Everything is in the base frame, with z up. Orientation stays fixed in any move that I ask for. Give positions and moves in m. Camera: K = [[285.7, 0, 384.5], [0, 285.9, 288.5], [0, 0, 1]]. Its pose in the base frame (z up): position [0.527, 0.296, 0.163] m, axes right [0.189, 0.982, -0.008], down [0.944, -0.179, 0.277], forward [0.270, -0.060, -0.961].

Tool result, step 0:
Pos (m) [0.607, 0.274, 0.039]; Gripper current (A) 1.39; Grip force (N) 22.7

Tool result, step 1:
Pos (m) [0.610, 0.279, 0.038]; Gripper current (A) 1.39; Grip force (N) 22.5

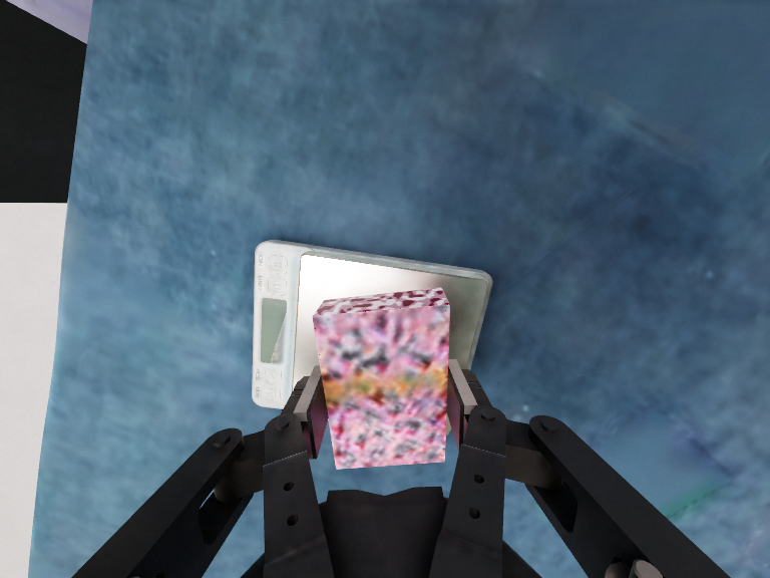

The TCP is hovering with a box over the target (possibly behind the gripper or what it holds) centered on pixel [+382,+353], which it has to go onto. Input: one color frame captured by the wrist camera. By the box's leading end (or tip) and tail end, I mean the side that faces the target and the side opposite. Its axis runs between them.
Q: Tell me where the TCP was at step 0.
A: [0.607, 0.274, 0.039]

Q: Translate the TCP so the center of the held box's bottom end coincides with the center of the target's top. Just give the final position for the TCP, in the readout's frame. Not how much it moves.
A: [0.606, 0.277, 0.025]
